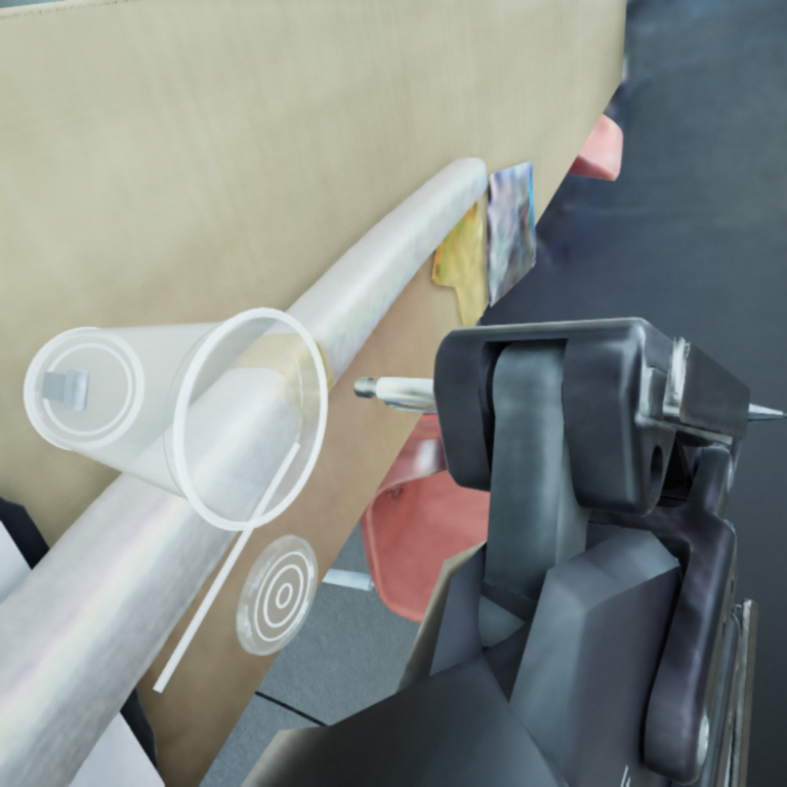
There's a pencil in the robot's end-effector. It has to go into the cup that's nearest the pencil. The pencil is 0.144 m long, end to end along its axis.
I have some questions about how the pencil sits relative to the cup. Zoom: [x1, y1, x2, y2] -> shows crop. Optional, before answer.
[120, 100, 600, 580]
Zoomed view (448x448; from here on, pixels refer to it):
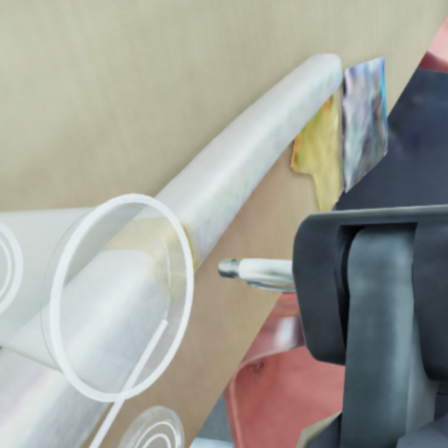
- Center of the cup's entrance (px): (137, 298)
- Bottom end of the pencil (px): (222, 268)
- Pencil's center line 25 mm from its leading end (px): (270, 270)
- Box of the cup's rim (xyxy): [62, 203, 191, 393]
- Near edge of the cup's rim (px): (64, 292)
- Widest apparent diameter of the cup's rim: 193 px
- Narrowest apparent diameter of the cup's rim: 124 px
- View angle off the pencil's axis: 51.5°
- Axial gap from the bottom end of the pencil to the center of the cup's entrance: 37 mm
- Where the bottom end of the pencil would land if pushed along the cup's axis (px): (154, 259)
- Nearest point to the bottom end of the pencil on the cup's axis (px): (206, 310)
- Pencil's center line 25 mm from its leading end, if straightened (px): (275, 274)
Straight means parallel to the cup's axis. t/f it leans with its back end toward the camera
true
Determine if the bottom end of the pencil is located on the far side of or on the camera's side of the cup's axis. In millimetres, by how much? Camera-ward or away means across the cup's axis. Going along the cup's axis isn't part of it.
Far side, 8 mm
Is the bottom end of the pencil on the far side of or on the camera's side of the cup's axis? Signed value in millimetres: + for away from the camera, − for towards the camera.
+8
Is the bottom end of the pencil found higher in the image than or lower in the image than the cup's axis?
Higher
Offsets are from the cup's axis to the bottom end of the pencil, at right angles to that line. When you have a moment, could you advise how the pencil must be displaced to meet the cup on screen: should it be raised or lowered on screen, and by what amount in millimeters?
Lowered, 19 mm
